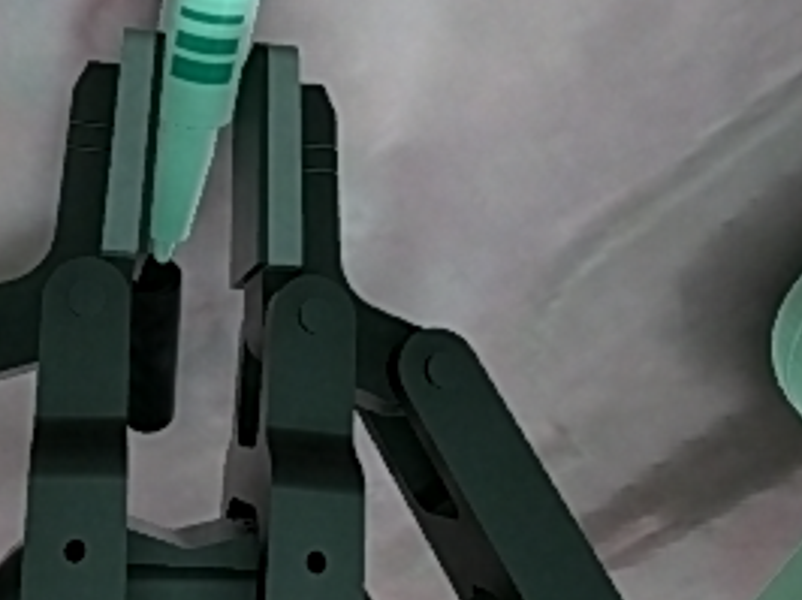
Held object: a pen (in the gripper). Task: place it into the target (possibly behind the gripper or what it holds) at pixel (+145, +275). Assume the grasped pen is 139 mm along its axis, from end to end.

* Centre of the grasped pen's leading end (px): (161, 260)
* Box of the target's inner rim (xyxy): [117, 258, 172, 292]
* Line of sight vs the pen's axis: 51 deg
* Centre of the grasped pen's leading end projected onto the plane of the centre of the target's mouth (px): (161, 284)
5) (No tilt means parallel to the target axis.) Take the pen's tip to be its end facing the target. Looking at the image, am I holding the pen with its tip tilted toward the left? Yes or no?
Yes
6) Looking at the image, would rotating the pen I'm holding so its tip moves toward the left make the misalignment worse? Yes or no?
Yes
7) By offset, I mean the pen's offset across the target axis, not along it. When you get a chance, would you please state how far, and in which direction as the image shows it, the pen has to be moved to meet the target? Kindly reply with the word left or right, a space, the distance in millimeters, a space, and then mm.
left 3.4 mm
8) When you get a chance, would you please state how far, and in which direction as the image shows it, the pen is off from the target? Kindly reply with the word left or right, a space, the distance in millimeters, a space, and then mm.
right 3.4 mm
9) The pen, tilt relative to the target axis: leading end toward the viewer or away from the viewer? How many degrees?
Away, 3 deg
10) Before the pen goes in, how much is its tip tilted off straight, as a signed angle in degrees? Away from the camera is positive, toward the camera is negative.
+3°
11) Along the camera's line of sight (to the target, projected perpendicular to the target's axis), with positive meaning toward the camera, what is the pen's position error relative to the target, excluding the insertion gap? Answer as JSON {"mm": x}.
{"mm": 3.5}
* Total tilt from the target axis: 9 deg
